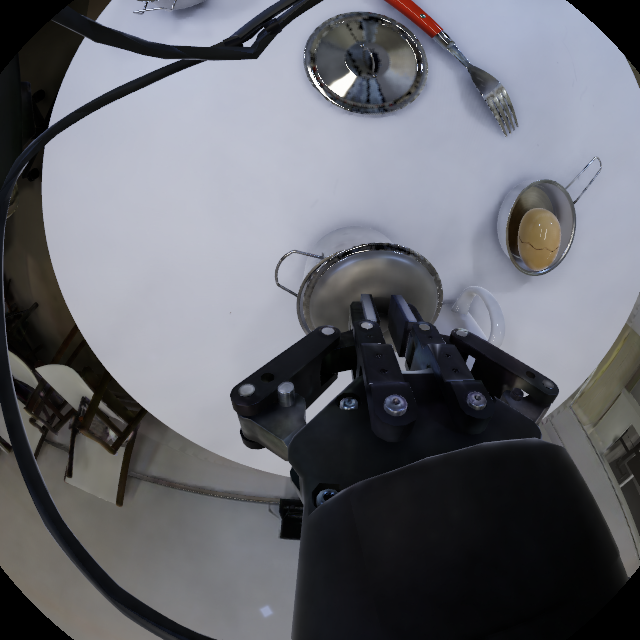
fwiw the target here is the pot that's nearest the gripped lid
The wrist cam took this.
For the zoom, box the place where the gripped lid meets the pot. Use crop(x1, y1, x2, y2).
crop(270, 160, 530, 420)
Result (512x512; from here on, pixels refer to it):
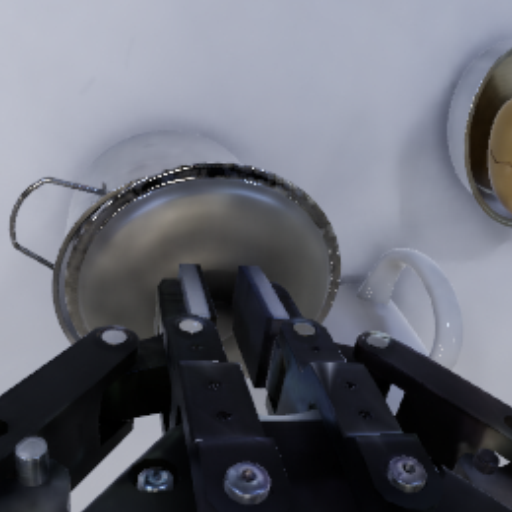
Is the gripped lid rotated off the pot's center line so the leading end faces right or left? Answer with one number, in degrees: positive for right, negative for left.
+2
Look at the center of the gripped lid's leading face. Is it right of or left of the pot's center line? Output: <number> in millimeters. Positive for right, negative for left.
+9
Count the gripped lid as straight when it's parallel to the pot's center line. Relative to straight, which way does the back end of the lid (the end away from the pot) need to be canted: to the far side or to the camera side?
Camera side
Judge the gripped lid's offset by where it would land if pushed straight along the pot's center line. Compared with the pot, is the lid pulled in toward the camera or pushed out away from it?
Pulled in
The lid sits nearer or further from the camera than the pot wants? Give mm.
Nearer, 7 mm.
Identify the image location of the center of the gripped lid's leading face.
[206, 291]
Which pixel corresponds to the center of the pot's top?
[180, 293]
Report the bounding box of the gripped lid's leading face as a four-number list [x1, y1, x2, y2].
[65, 163, 340, 386]
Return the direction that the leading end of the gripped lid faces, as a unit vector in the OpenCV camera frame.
[0.03, -0.64, 0.76]
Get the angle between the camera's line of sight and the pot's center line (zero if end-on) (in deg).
32
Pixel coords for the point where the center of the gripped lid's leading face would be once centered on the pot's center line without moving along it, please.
[184, 313]
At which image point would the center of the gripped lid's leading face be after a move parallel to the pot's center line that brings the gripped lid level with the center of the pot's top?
[200, 272]
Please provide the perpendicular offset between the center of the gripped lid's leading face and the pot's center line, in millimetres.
11
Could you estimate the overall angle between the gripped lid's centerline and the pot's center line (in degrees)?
7
